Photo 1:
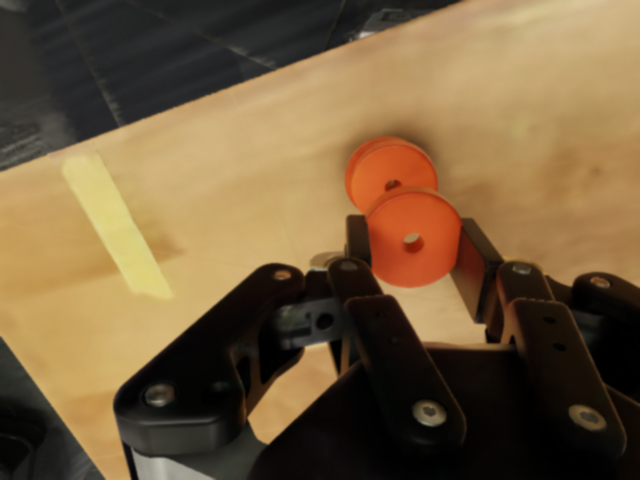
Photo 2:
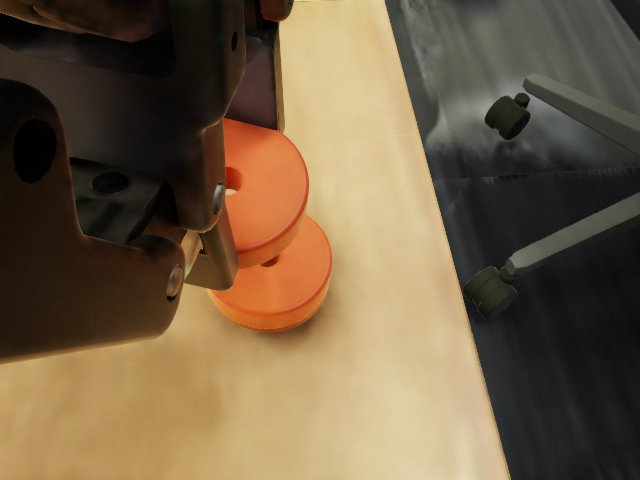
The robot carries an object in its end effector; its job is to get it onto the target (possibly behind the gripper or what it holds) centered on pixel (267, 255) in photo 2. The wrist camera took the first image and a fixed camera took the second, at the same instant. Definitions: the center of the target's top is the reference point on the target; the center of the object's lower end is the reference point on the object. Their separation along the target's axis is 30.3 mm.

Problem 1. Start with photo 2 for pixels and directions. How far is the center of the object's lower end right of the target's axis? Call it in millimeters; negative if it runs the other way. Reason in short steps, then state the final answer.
Leading end at (229, 201), target at (267, 255)
Gap along the axis ≈ 30.3 mm
Pushed straight on, it lands at (237, 265)
Its miss has a component of 30.9 px left
Scale that way ≈ 3.58 px/mm
Offset = 30.9 / 3.58 = 8.6 mm
=> -8.6

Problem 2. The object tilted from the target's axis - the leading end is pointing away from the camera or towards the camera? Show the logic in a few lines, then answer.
If it were straight, the object would be seen about 36° from end-on
It's seen about 30° from end-on
Its rear end leans 36 - 30 = 6° towards the camera, so its leading end points away from the camera
=> Away

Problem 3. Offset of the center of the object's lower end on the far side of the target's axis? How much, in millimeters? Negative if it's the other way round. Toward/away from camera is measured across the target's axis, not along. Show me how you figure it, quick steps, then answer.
Photo 2: leading end at (229, 201), target at (267, 255)
Photo 1: leading end at (408, 232), target at (394, 187)
Let g be the gap along the axis, d the offset away from photo 2's camera, and s the offset to the right in photo 2
s ≈ -8.6 mm
In photo 2 it looks 13.2 mm out along the axis: 0.51 g + 0.86 d + 0.04 s = 13.2
In photo 1 it looks 3.8 mm across the axis (right is positive): -0.98 d - 0.18 s = 3.8
Solving: g = 30.4 mm, d = -2.3 mm
=> -2.3
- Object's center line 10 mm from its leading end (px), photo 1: (412, 242)
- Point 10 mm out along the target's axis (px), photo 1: (394, 195)
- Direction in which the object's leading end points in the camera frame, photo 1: [0.03, -0.37, 0.93]
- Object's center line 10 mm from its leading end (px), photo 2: (228, 179)
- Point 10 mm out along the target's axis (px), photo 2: (266, 236)
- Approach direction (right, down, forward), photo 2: [-0.05, 0.53, 0.84]
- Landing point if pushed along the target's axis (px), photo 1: (404, 204)

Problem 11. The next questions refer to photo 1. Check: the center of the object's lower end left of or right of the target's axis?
Right
